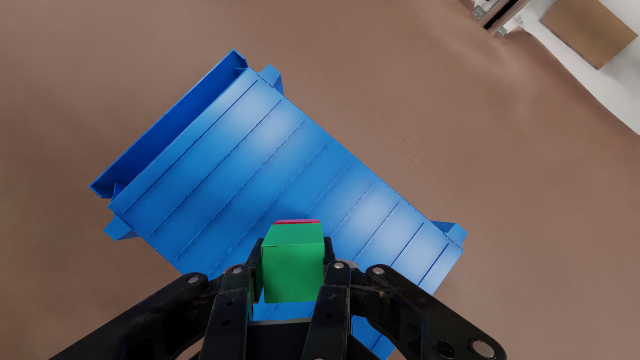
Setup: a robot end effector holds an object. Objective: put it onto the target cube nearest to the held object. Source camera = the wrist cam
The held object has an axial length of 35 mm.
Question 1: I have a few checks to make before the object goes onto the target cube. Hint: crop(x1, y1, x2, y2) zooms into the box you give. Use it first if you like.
crop(230, 180, 330, 280)
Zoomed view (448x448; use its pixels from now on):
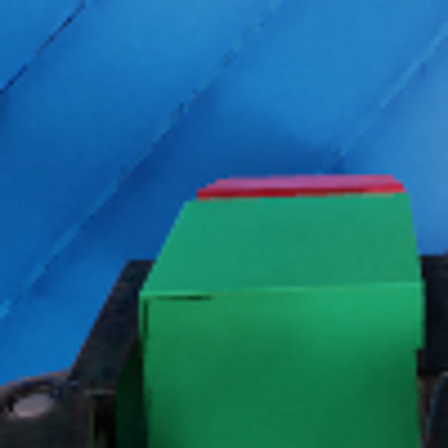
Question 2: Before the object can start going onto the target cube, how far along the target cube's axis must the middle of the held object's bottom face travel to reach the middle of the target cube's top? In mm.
Can't tell exactly from nearly end-on: roughly 1 to 20 mm. A look from the side would settle it.
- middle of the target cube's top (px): (302, 294)
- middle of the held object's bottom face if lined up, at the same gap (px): (301, 301)
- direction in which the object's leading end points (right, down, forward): [-0.04, -0.14, 0.99]
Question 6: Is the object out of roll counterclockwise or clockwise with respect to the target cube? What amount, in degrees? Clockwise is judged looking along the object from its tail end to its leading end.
0.7° counterclockwise
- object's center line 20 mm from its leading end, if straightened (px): (298, 325)
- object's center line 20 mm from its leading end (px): (294, 362)
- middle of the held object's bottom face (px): (301, 301)
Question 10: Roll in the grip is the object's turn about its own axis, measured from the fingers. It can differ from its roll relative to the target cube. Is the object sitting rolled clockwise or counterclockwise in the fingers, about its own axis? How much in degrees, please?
1.2° clockwise
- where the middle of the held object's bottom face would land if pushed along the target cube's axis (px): (303, 293)
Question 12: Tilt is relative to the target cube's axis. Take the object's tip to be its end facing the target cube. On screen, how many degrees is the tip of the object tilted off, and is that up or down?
14.9°, up
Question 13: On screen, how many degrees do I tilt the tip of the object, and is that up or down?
14.9°, down
